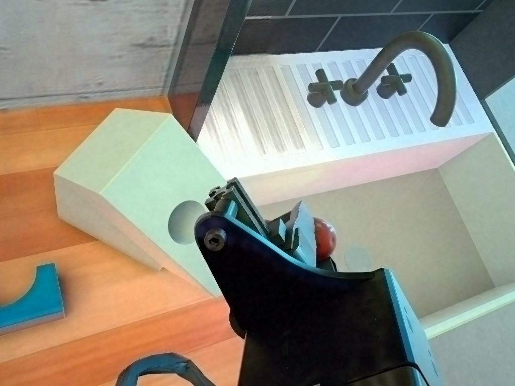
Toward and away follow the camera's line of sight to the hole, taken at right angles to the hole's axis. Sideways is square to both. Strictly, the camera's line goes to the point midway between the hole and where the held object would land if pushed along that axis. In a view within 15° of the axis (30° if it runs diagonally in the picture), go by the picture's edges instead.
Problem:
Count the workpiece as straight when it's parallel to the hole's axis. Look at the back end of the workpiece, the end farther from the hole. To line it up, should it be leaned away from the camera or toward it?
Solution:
Toward it

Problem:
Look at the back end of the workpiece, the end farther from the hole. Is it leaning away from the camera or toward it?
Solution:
Away

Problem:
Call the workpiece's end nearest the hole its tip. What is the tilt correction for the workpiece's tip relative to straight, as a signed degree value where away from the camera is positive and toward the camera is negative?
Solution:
+7°

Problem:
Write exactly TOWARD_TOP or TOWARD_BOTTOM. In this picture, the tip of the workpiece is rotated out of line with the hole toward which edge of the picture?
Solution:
TOWARD_BOTTOM

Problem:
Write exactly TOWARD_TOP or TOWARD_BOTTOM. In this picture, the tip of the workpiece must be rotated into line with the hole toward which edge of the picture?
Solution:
TOWARD_TOP

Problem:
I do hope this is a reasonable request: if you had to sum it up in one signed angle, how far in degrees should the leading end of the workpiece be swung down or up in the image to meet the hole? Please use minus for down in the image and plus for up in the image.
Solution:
+12°

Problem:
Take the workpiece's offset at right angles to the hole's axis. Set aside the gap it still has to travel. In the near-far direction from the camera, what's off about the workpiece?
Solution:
It's too far from the camera.

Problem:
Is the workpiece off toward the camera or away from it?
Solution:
away
